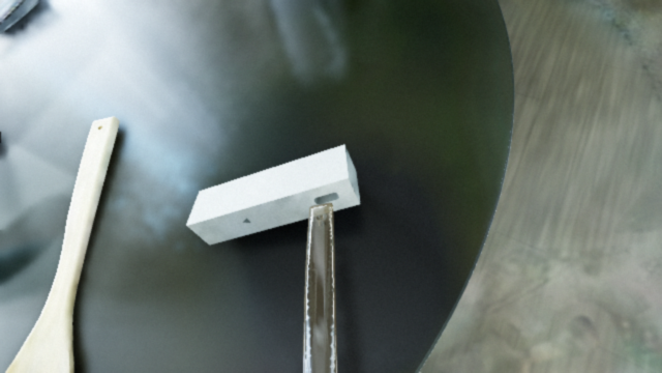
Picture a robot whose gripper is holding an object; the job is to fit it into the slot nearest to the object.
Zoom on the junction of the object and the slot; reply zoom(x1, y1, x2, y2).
zoom(270, 180, 380, 290)
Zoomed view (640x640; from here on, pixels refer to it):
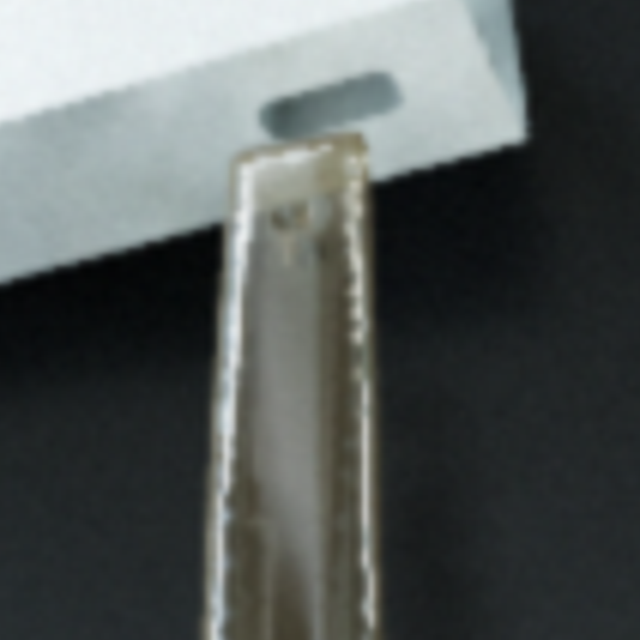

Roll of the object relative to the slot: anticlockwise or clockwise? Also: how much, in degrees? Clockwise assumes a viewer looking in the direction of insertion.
8° clockwise

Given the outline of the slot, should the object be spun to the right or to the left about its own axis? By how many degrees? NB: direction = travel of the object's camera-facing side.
8° left

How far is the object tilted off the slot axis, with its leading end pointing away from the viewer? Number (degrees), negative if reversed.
6

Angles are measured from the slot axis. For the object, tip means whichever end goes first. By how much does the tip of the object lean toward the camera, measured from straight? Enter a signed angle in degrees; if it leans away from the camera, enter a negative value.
-6°

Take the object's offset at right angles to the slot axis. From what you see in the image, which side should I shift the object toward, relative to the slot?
The right

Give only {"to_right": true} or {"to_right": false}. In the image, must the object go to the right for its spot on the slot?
{"to_right": true}

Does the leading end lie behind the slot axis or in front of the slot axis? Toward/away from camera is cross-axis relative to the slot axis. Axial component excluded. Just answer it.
Behind

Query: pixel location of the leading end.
x=299, y=150

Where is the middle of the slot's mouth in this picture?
x=330, y=106

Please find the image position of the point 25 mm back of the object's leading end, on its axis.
x=298, y=314

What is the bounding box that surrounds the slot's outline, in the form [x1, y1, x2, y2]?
[257, 72, 403, 139]

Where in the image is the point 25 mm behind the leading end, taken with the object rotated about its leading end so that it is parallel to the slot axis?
x=302, y=331

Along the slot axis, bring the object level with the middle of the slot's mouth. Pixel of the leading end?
x=299, y=120
